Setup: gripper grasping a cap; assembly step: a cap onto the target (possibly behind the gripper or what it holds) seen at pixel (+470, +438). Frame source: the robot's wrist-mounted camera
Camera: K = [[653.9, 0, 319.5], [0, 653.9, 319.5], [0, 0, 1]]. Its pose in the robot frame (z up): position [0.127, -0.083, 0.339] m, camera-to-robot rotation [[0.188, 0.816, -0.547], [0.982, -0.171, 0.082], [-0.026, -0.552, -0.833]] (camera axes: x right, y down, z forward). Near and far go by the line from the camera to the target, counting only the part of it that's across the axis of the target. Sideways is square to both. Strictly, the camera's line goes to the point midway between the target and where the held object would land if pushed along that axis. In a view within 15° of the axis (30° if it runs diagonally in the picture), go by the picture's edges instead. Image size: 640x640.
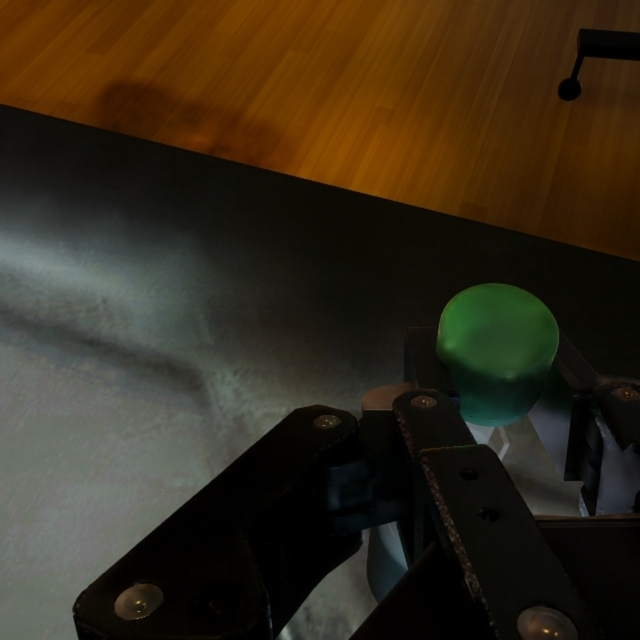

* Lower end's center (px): [485, 380]
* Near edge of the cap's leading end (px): [468, 423]
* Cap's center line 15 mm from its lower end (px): [494, 346]
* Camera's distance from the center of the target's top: 18.5 cm
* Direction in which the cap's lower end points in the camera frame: [0.07, 0.59, 0.81]
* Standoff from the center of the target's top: 26.1 mm
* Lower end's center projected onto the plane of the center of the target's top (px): [467, 426]

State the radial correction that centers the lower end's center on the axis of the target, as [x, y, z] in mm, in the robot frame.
[3.6, -0.3, 0.0]

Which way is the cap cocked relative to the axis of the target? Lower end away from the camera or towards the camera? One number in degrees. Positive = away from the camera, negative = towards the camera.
-1

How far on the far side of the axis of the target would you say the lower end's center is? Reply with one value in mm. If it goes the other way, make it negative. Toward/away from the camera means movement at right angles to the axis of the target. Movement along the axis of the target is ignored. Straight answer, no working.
3.1

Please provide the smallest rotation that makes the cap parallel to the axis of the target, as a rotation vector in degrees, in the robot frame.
[-2, 3, 0]

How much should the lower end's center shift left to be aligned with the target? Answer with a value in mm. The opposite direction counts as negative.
-1.9

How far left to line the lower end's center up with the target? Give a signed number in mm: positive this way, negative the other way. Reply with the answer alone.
-1.9

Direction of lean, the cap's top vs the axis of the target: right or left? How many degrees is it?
3 degrees left

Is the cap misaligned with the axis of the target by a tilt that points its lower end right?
Yes

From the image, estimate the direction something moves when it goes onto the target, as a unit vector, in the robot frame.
[0.00, 0.00, -1.00]
